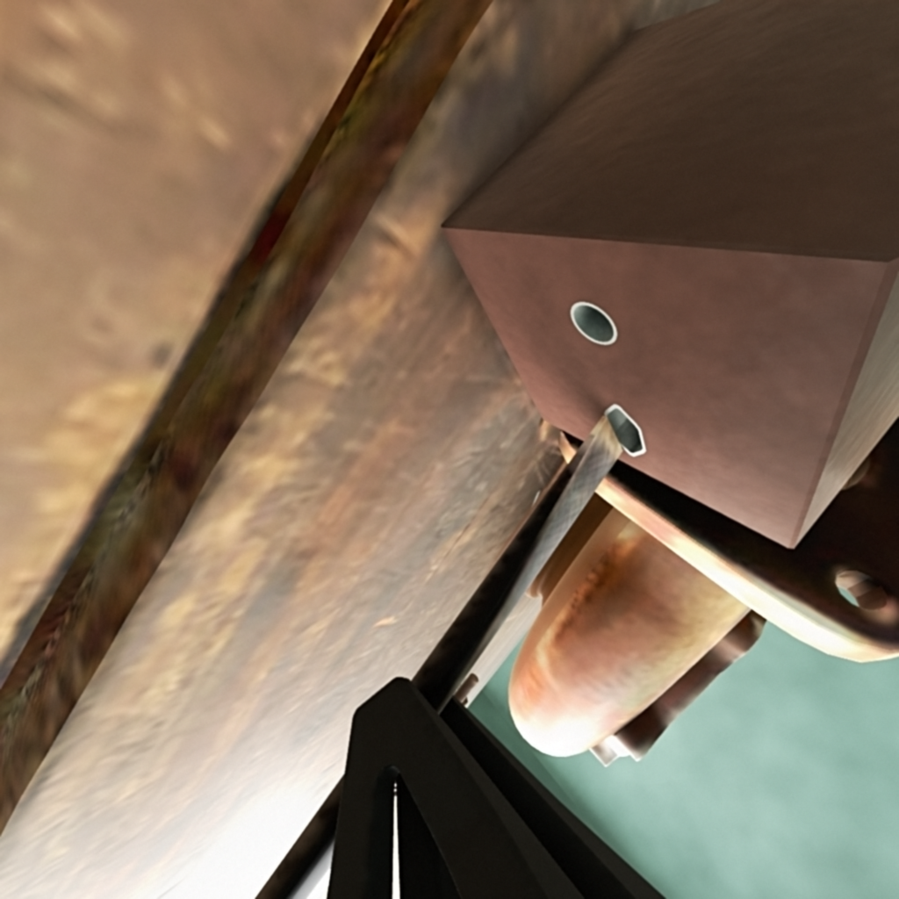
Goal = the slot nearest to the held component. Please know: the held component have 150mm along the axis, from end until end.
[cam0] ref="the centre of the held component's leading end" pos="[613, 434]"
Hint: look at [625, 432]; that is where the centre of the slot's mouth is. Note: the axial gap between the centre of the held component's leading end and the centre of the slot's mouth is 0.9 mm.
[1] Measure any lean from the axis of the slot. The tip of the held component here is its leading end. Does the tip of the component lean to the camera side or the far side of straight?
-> It leans to the camera side, by 2°.

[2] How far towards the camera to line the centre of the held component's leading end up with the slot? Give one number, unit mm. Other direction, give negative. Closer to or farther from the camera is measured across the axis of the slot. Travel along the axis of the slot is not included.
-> 3

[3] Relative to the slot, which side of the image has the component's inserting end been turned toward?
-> Left

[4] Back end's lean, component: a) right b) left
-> a

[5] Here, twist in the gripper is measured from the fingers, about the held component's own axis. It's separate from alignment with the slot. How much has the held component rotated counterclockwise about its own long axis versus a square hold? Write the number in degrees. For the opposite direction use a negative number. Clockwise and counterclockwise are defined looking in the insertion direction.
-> -1

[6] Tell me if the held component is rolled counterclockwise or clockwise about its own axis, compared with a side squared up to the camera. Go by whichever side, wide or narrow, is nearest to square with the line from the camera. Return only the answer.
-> counterclockwise
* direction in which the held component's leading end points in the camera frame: [0.60, -0.79, 0.09]
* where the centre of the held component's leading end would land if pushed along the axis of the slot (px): [615, 431]
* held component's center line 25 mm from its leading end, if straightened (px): [546, 510]
